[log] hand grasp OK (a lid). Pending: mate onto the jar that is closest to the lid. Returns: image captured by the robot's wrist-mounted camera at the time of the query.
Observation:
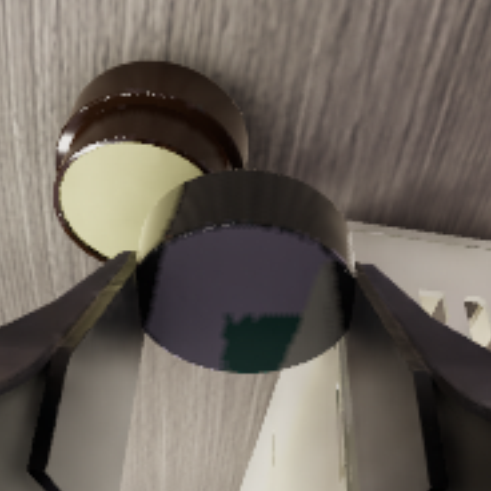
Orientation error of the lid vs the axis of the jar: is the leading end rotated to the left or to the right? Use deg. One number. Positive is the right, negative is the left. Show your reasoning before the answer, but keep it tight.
Leading end at [246, 252]
10 mm back along its center line: [244, 287]
If it were straight, that would be at [243, 286]
The difference has a component of 1.0 px to the right
At about 4.95 px/mm, that's 1.0 / 4.95 = 0.2 mm
Its rear end leans asin(0.2 / 10) = 1° that way, so its leading end points to the left
So: -1

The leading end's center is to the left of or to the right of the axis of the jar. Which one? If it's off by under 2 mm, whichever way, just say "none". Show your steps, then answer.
Leading end at [246, 252], jar at [138, 211]
Gap along the axis ≈ 8.6 mm
Pushed straight on, it lands at [247, 225]
Its miss has a component of 110.1 px to the right
Scale that way ≈ 4.52 px/mm
Offset = 110.1 / 4.52 = 24.4 mm
So: Right
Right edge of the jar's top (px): [228, 226]
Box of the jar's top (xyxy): [51, 137, 228, 274]
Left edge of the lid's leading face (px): [140, 236]
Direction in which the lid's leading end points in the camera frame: [0.00, -0.59, 0.81]
